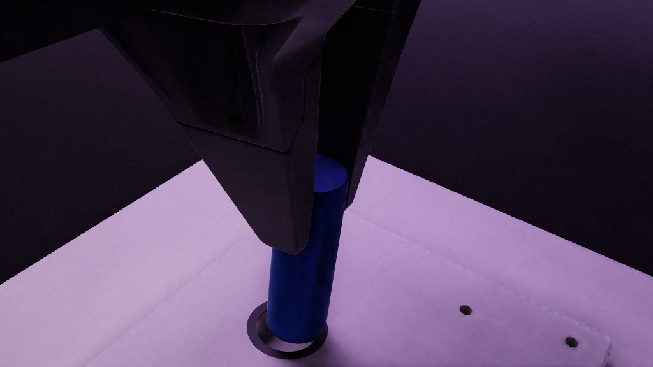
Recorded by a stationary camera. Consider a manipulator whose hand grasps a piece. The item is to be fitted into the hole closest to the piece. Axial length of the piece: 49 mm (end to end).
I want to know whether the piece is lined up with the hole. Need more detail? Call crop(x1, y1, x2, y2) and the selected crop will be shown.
crop(220, 157, 430, 367)
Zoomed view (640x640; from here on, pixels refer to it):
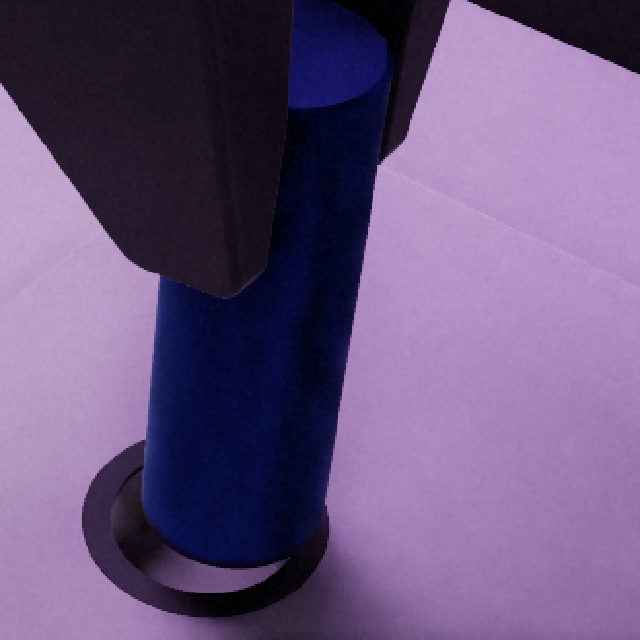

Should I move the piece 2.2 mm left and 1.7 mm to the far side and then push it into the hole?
Yes. It's already straight, so go ahead.

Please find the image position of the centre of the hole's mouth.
(206, 518)

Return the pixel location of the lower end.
(232, 502)

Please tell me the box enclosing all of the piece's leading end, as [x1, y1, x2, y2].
[140, 435, 323, 573]

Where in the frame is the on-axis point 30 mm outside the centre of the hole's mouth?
(230, 267)

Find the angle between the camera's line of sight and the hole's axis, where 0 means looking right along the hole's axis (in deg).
42.2°

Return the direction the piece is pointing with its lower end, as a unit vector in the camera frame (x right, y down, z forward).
[-0.11, 0.81, 0.58]

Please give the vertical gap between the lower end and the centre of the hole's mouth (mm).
4.3 mm

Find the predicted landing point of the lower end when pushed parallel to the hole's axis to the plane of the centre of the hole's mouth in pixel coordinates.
(229, 534)
